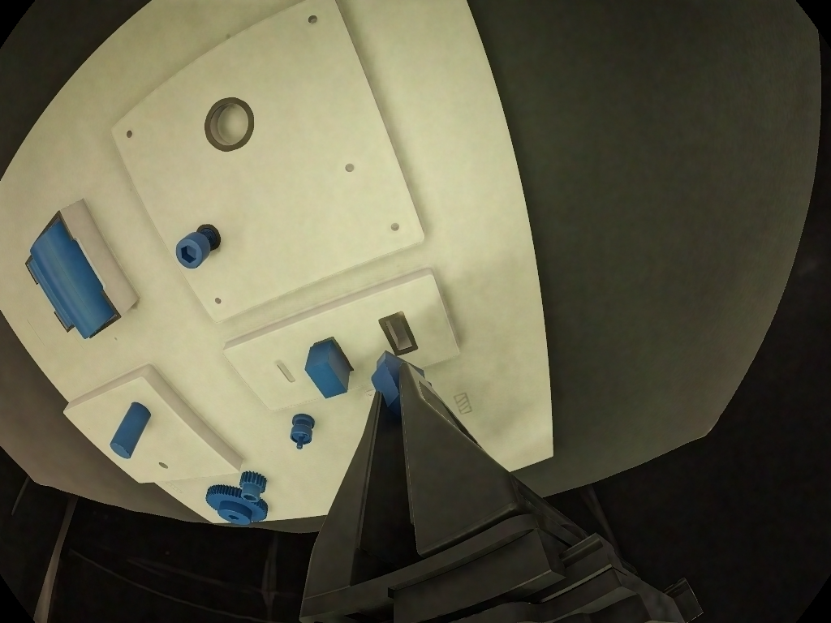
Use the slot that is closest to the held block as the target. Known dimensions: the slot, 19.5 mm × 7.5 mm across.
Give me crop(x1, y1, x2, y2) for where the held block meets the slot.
crop(350, 260, 490, 400)
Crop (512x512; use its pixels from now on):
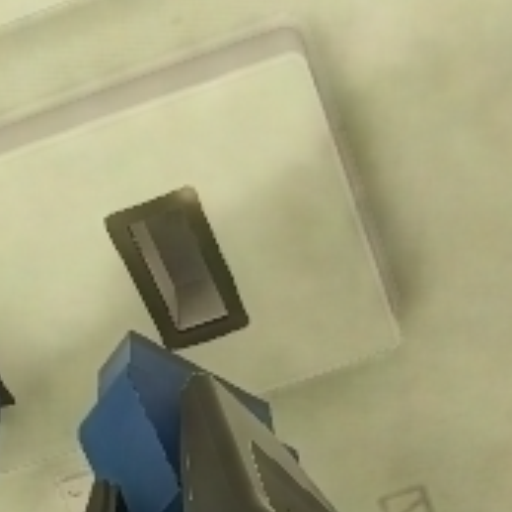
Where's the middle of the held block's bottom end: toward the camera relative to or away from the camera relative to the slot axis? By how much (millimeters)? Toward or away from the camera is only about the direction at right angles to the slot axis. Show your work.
Leading end at (184, 388), slot at (180, 273)
Gap along the axis ≈ 28.9 mm
Pushed straight in, it lands at (169, 239)
Its miss has a component of 35.4 px toward the camera
Scale that way ≈ 6.28 px/mm
Offset = 35.4 / 6.28 = 5.6 mm
Answer: 5.6 mm toward
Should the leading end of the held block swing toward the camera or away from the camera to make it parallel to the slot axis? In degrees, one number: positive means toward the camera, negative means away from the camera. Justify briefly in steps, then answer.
If it were straight, the held block would be seen about 42° from end-on
It's seen about 34° from end-on
Its back end leans 42 - 34 = 8° toward the camera, so its leading end points away from the camera
Answer: +8
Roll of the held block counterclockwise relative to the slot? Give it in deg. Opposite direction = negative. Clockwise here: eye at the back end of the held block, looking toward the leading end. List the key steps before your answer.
Across its leading end, its midline runs from (113, 350) to (253, 424)
Matched to the slot, that would run from (154, 321) to (213, 450)
So it's rolled about 36° counterclockwise
Answer: +36
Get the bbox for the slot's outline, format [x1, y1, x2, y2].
[126, 206, 230, 335]
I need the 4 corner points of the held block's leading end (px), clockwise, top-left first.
(130, 328), (269, 403), (236, 444), (97, 372)
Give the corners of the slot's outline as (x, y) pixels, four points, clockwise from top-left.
(126, 225), (181, 206), (230, 318), (179, 335)
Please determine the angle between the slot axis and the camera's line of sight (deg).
36
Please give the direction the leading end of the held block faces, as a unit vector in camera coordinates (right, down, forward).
[-0.08, -0.42, 0.91]
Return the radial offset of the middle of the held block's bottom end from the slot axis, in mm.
5.7
